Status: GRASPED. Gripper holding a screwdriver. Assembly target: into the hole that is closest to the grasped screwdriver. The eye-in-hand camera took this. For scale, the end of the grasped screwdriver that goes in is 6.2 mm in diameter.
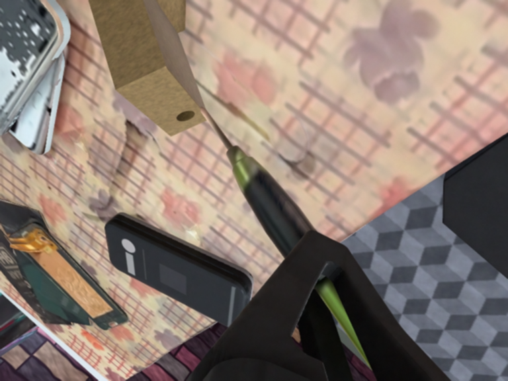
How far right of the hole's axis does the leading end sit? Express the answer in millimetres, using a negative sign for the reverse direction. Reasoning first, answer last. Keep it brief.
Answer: Leading end at (201, 107), hole at (185, 116)
Gap along the axis ≈ 2.0 mm
Pushed straight in, it lands at (199, 103)
Its miss has a component of 17.4 px right
Scale that way ≈ 2.38 px/mm
Offset = 17.4 / 2.38 = 7.3 mm
=> 7.3

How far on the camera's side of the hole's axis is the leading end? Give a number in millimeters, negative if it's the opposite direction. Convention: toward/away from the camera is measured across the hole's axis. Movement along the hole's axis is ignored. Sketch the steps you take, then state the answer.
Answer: Leading end at (201, 107), hole at (185, 116)
Gap along the axis ≈ 2.0 mm
Pushed straight in, it lands at (199, 103)
Its miss has a component of 7.6 px closer to the camera
Scale that way ≈ 1.18 px/mm
Offset = 7.6 / 1.18 = 6.4 mm
=> 6.4

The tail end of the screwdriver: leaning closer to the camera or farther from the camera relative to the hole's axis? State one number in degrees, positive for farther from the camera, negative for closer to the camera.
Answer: -14

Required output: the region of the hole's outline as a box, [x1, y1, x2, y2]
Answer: [176, 110, 194, 121]

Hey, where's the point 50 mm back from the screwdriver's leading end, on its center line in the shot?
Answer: (264, 195)

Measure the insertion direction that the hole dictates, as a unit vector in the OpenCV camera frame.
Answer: [-0.34, -0.90, 0.28]

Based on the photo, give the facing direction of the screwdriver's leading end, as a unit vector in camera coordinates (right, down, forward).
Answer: [-0.51, -0.72, 0.47]

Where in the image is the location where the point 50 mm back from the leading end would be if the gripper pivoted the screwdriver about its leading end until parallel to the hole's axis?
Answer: (241, 218)
